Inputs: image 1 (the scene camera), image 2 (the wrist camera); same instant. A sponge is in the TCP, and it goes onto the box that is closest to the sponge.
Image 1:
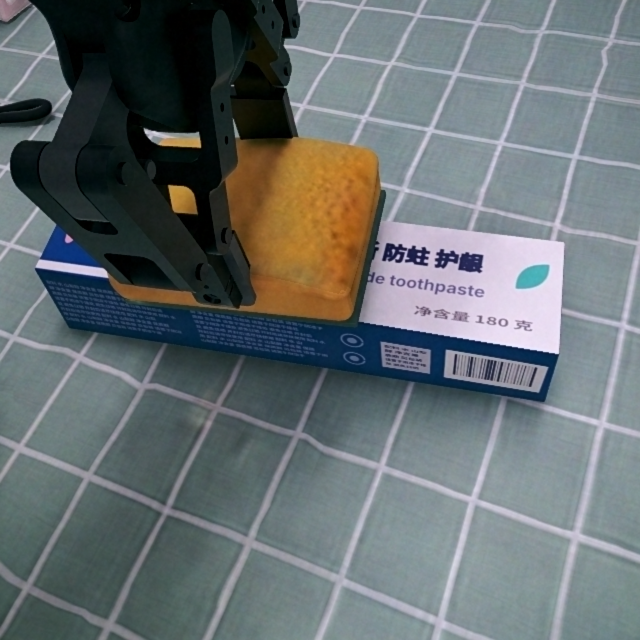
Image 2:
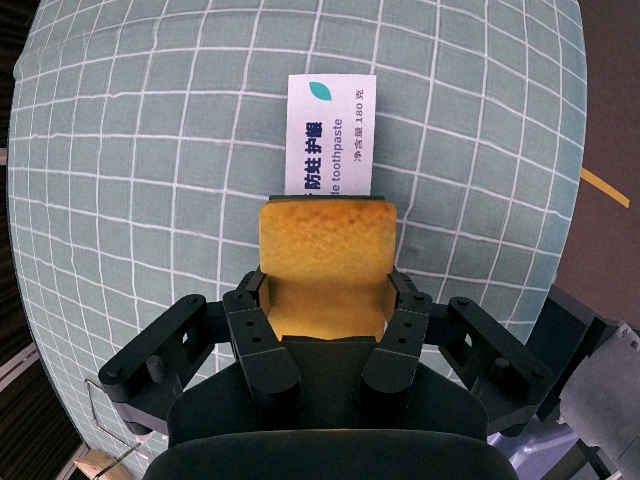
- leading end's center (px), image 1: (257, 249)
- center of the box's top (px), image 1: (283, 256)
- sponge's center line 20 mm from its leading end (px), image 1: (244, 218)
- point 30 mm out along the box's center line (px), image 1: (269, 210)
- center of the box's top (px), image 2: (325, 255)
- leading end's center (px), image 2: (326, 274)
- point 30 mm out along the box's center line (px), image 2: (325, 273)
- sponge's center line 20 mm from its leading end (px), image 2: (326, 288)
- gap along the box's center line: 4.2 mm
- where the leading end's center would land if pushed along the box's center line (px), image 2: (326, 271)
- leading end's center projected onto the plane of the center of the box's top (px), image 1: (259, 255)
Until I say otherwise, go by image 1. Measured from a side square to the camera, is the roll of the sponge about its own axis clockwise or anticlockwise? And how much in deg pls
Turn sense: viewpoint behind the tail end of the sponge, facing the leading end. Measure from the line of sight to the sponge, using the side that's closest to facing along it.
33.4° clockwise
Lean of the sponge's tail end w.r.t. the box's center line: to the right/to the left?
left
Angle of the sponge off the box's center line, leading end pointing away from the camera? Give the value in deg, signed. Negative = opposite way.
-1.0
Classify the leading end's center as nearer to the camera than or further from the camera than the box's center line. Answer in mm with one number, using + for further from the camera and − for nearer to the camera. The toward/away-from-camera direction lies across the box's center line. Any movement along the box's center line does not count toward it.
+4.7
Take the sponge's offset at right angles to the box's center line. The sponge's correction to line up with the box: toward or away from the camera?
Toward
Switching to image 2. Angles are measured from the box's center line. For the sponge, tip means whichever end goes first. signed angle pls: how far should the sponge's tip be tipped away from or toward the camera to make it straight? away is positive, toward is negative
+2.6°
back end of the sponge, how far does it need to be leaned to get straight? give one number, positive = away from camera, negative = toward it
-2.6°
